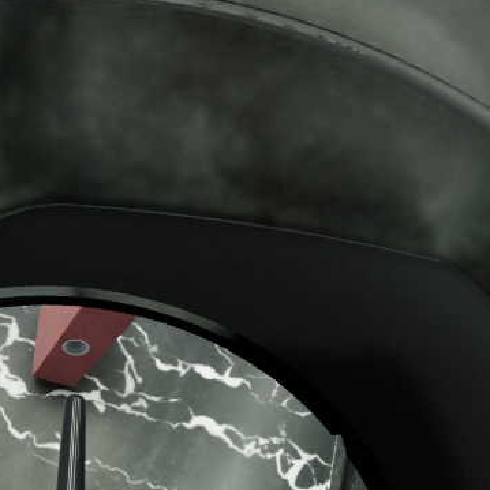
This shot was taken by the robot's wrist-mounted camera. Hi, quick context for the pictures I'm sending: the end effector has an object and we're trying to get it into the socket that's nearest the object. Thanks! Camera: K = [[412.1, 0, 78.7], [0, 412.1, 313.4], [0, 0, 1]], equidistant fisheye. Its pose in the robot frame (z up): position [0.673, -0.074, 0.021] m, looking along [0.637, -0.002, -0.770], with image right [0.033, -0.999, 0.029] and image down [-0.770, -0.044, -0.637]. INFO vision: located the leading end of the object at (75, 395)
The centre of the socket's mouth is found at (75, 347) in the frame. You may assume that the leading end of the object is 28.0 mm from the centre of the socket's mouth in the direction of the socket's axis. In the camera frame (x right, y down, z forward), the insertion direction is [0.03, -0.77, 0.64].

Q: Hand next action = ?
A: Move the object 0.7 mm to the left and 5.0 mm away from the viewer. Then slide it straight in.
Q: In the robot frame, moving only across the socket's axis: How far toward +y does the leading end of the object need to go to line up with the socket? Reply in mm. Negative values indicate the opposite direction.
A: 0.7
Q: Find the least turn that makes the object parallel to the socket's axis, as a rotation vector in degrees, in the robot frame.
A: [0, 0, 0]
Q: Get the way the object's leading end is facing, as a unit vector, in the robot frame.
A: [1.00, -0.01, 0.01]
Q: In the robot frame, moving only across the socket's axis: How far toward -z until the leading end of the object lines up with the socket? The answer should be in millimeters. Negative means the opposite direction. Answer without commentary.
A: 5.0
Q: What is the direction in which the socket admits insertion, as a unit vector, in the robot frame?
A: [1.00, 0.00, 0.00]
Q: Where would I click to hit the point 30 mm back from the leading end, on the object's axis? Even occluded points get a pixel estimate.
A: (72, 463)
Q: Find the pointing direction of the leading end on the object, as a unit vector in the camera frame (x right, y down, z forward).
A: [0.04, -0.77, 0.63]
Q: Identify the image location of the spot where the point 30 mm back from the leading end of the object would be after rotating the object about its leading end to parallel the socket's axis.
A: (72, 463)
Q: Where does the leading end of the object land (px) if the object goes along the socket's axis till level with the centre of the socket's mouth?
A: (77, 341)
